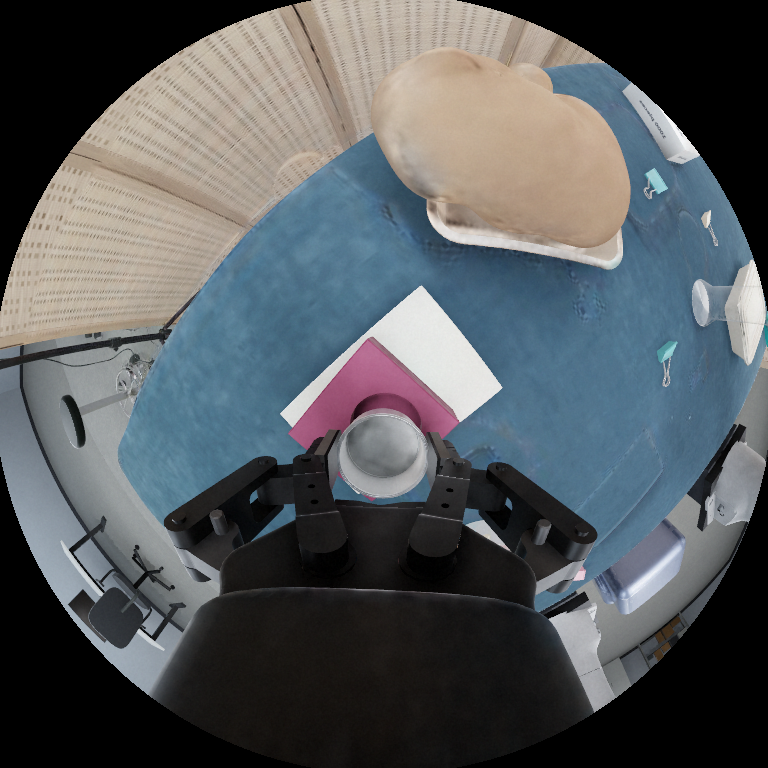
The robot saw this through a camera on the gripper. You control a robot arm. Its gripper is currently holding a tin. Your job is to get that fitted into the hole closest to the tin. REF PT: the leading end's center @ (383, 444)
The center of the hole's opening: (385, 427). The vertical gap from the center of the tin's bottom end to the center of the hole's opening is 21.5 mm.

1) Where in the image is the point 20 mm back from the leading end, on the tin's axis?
(382, 457)
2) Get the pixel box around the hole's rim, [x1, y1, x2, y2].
[350, 392, 421, 459]
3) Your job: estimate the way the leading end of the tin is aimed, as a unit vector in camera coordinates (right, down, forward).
[0.01, -0.14, 0.99]
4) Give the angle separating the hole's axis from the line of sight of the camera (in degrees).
22.6°
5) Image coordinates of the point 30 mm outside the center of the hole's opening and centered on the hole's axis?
(381, 447)
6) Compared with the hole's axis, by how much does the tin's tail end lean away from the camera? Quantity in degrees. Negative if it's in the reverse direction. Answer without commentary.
-5.5
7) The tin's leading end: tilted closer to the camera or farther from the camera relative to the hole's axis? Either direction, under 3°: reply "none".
farther
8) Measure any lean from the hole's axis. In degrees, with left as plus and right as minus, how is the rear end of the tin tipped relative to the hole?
-3.3°
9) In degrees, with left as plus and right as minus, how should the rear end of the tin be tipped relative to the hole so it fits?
+3.3°
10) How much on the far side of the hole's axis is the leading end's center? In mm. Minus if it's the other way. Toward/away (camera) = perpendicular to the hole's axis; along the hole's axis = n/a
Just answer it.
+3
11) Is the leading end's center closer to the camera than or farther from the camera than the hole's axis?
farther
